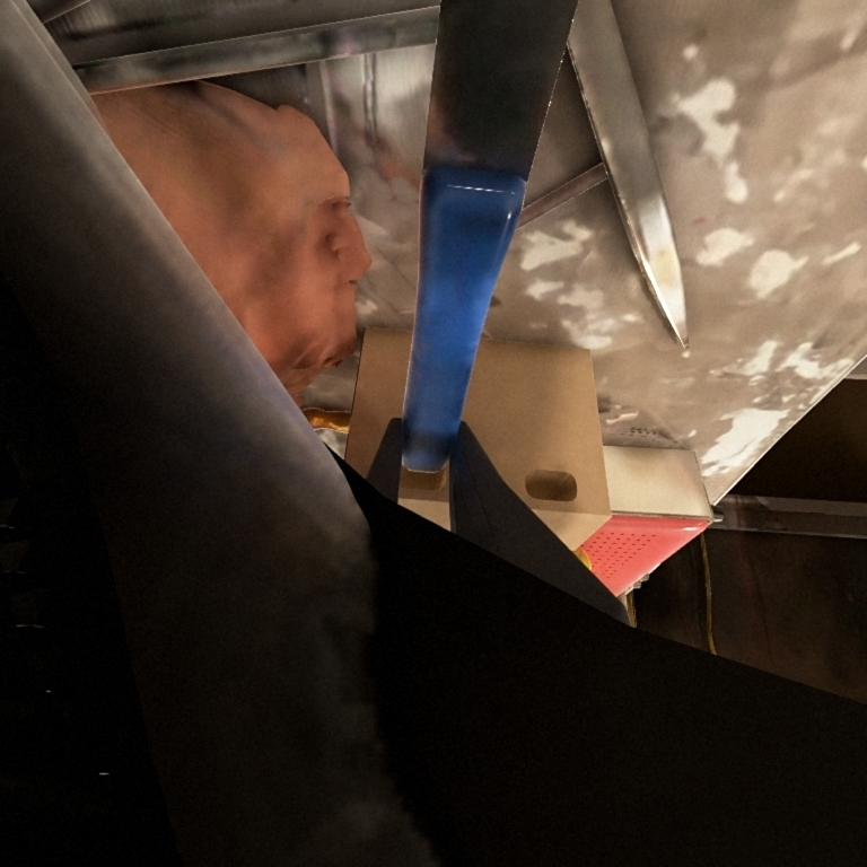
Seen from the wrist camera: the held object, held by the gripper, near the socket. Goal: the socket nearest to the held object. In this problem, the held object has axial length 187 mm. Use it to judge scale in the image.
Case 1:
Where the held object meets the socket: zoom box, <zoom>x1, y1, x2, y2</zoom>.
<zoom>330, 370, 500, 540</zoom>
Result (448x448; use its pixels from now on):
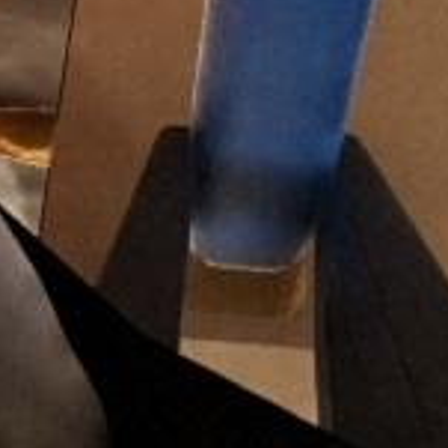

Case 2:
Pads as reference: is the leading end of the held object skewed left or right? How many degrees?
0.2° right

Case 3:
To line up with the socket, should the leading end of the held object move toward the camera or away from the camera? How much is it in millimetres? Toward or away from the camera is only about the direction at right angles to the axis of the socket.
1.9 mm away

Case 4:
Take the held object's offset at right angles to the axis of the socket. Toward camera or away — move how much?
1.9 mm away from the camera.
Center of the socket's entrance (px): x=236, y=274
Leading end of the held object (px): x=243, y=251
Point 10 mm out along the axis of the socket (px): x=241, y=239
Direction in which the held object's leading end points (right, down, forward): [-0.10, 0.49, 0.86]
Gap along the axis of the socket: 10.7 mm
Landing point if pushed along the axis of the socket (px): x=237, y=287
